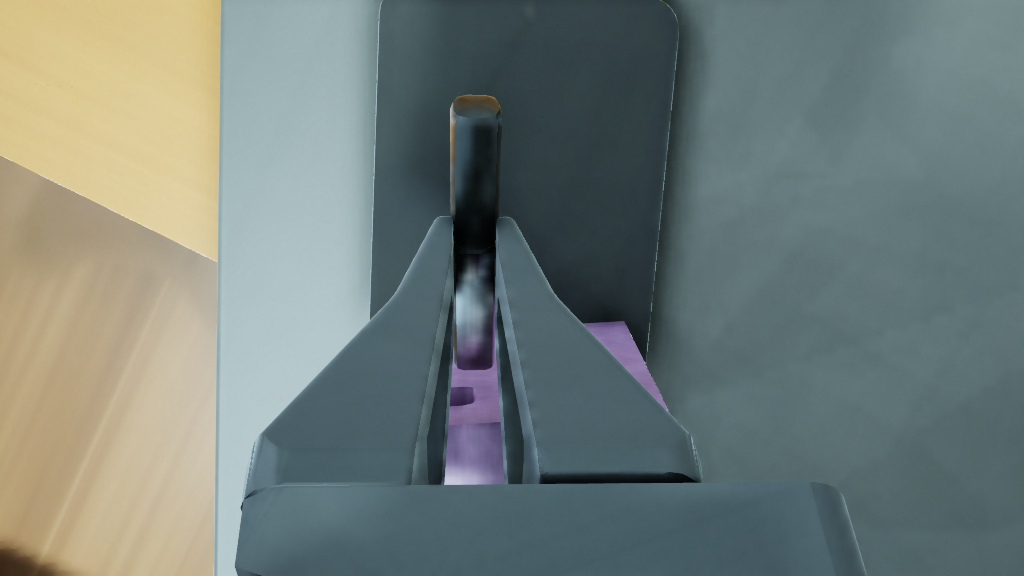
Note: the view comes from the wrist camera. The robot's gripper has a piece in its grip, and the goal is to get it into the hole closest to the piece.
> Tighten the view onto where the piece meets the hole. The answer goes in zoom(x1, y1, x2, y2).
zoom(330, 160, 620, 450)
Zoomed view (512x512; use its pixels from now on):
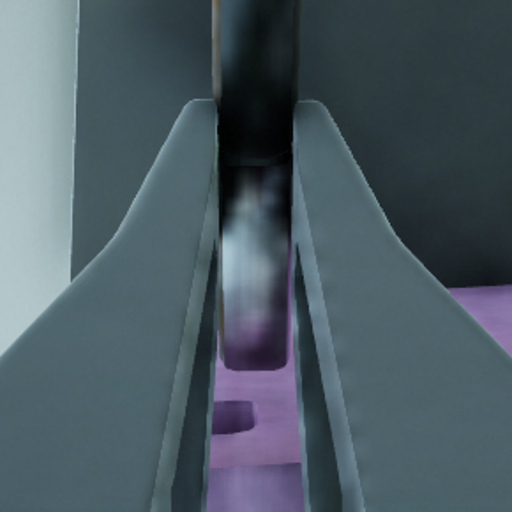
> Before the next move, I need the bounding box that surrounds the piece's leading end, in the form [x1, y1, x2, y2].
[219, 322, 290, 374]
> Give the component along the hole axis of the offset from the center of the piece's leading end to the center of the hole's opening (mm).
8.4 mm
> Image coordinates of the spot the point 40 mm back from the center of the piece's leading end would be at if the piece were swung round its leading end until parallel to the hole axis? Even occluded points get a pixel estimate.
x=229, y=18
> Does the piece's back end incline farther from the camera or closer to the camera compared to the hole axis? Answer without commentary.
closer
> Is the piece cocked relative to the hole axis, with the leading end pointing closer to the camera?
no
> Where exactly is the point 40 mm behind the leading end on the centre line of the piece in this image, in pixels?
x=256, y=77
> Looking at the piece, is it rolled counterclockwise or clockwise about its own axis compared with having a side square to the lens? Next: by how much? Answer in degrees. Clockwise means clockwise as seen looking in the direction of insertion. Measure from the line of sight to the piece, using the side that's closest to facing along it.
counterclockwise, 2°
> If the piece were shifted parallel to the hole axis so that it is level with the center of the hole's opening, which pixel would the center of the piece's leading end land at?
x=259, y=413
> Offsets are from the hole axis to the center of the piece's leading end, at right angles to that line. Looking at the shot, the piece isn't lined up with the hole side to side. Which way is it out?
Right
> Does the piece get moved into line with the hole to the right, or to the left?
left
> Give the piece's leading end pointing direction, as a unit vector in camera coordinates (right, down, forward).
[-0.03, 0.76, 0.65]
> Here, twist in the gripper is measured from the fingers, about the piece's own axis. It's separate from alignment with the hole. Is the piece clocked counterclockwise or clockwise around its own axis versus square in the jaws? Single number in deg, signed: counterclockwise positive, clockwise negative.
1
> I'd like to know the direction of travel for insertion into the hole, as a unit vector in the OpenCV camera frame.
[0.06, 0.97, 0.23]
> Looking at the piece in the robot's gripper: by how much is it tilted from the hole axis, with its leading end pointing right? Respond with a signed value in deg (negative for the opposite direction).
-3
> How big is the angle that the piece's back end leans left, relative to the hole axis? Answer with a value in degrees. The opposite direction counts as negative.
-3
